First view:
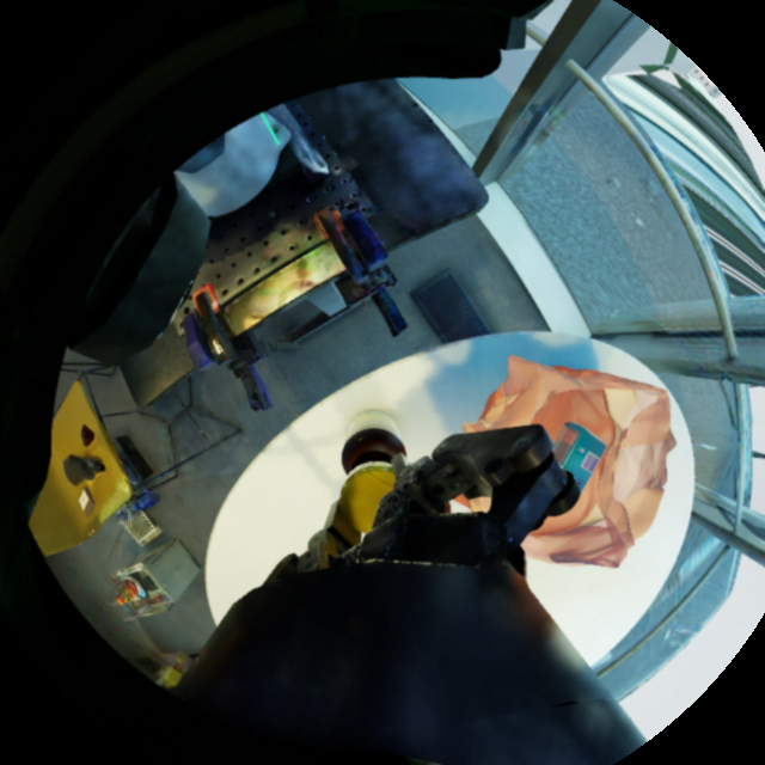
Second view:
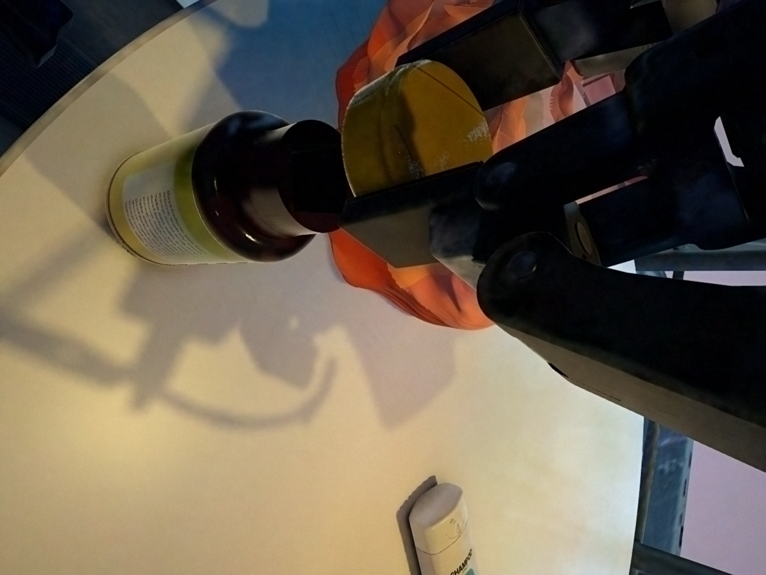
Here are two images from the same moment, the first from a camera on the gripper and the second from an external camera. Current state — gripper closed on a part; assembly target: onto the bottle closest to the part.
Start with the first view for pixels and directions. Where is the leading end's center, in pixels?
(376, 493)
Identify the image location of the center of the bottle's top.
(374, 473)
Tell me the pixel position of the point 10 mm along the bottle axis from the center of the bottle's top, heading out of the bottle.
(375, 479)
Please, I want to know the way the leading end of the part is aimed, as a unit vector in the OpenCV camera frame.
[-0.05, -0.01, 1.00]
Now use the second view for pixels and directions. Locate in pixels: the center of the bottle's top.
(321, 177)
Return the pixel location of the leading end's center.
(400, 162)
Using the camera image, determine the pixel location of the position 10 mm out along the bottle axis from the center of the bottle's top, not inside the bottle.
(344, 172)
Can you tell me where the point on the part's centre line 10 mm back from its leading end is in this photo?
(430, 151)
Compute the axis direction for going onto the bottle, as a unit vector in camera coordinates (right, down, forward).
[-0.74, -0.02, 0.67]
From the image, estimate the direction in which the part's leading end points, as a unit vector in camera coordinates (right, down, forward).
[-0.72, 0.08, 0.69]
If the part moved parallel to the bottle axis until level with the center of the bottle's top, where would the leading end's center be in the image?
(322, 177)
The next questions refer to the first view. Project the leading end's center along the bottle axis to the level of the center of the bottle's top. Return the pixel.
(375, 473)
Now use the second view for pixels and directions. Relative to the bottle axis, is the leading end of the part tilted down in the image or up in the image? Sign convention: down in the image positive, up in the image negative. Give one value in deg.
6
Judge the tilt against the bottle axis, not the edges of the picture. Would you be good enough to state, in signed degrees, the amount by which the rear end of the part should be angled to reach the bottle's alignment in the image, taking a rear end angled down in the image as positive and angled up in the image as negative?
+6°
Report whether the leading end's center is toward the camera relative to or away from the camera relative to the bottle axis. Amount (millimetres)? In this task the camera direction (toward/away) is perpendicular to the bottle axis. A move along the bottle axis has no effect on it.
0.5 mm away
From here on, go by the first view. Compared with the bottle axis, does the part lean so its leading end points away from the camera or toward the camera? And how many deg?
6° away
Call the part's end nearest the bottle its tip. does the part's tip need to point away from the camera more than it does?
no
